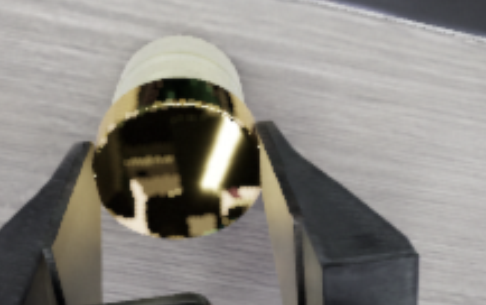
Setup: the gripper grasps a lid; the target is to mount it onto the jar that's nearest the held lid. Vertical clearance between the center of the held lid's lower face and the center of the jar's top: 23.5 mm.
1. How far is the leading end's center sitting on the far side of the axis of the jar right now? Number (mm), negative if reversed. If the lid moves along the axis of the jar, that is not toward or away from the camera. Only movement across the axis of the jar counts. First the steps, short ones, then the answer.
Leading end at x=178, y=147, jar at x=177, y=130
Gap along the axis ≈ 23.5 mm
Pushed straight on, it lands at x=180, y=121
Its miss has a component of 8.9 px nearer to the camera
Scale that way ≈ 2.45 px/mm
Offset = 8.9 / 2.45 = 3.6 mm
Answer: -3.6

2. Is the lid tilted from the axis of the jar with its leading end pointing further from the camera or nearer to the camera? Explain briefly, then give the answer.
If it were straight, the lid would be seen about 25° from end-on
It's seen about 36° from end-on
Its rear end leans 36 - 25 = 11° further from the camera, so its leading end points nearer to the camera
Answer: nearer
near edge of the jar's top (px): x=182, y=69
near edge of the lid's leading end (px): x=185, y=76
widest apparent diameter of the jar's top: 127 px
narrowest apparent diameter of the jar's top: 116 px
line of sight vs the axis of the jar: 23°
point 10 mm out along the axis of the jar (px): x=176, y=141
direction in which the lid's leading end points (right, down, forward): [-0.08, -0.50, 0.86]
